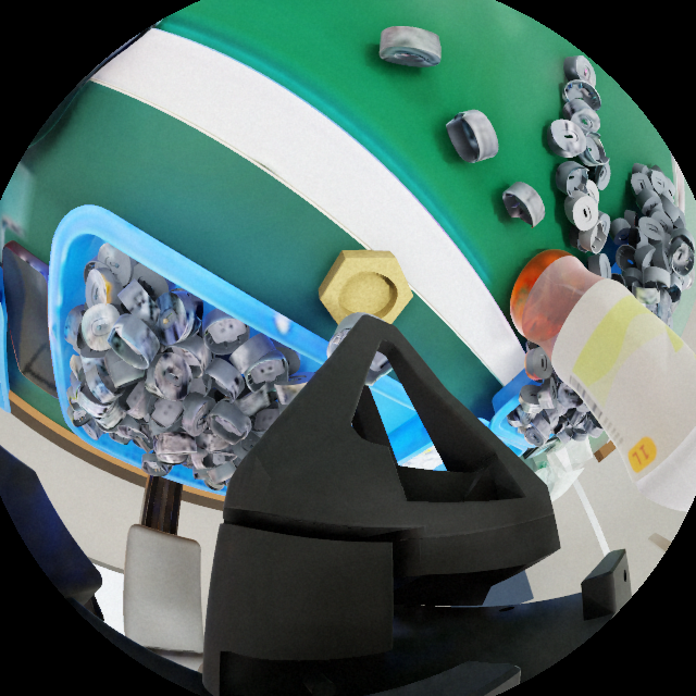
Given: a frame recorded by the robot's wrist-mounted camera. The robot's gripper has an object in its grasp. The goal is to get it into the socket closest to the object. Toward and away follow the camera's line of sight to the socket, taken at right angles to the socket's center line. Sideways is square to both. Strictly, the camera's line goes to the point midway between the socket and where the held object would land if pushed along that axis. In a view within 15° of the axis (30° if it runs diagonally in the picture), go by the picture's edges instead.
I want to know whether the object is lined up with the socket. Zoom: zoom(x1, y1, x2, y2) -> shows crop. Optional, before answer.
zoom(310, 240, 470, 400)
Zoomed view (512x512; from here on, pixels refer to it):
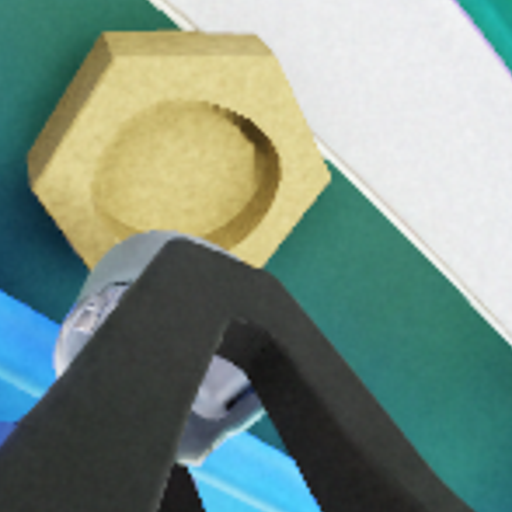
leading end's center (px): (183, 323)
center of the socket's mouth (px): (188, 184)
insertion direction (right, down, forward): [-0.16, -0.64, 0.75]
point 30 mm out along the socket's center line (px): (234, 285)
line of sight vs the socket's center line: 32°
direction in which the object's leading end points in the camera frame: [0.24, -0.54, 0.81]
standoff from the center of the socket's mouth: 3.8 cm
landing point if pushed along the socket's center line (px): (134, 183)

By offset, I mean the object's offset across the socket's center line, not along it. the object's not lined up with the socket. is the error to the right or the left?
to the left

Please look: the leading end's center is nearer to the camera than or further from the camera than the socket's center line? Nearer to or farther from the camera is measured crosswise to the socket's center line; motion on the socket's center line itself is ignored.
nearer

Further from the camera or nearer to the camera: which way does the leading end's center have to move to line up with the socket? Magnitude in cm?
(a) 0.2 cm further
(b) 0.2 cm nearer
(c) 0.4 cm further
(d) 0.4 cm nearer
c

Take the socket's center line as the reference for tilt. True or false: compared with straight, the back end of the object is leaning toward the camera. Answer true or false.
true

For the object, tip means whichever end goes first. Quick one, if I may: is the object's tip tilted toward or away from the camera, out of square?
Away
